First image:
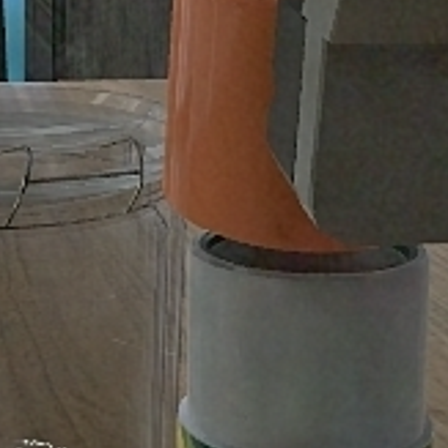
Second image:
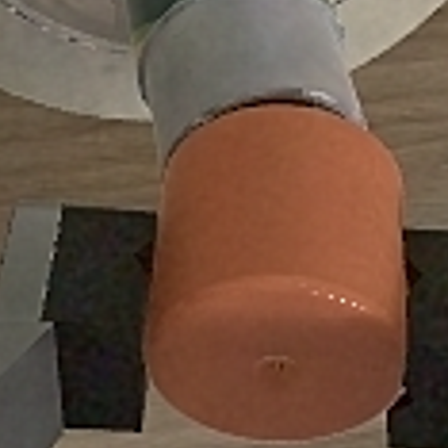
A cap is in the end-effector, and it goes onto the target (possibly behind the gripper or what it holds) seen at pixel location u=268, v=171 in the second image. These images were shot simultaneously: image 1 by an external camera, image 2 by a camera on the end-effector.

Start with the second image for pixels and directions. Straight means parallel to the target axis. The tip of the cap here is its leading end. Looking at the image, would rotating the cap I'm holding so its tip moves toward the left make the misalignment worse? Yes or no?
No

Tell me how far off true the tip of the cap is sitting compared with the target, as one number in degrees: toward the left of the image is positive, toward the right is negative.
-12°

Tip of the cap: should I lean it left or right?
Left.

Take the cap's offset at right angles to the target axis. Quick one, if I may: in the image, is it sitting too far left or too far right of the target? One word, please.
right

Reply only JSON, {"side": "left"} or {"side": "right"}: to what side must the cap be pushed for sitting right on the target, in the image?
{"side": "left"}

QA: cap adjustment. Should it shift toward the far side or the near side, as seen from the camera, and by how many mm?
Far side, 1 mm

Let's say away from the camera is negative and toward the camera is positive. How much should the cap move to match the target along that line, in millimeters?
-1 mm
